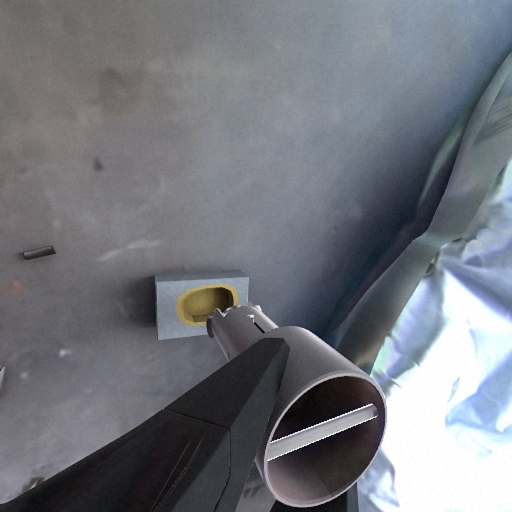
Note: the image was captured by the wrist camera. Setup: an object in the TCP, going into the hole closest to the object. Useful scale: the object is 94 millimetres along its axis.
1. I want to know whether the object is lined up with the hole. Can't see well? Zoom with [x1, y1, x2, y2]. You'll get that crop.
[130, 230, 410, 510]
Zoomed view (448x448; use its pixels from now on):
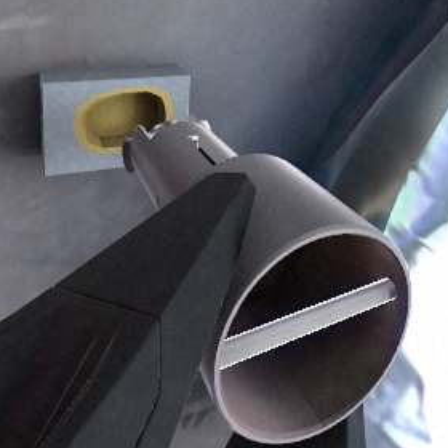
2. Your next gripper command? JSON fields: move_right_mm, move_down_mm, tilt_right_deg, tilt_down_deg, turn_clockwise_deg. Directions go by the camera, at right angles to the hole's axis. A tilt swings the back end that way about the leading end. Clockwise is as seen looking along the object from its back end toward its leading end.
{"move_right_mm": -9.7, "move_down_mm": -0.4, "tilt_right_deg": -1, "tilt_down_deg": 1, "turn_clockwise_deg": 0}
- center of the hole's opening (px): [125, 119]
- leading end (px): [166, 143]
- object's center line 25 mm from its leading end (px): [189, 172]
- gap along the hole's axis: 28.6 mm
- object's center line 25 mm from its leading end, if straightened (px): [188, 173]
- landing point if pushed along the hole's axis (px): [148, 117]
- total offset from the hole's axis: 9.7 mm
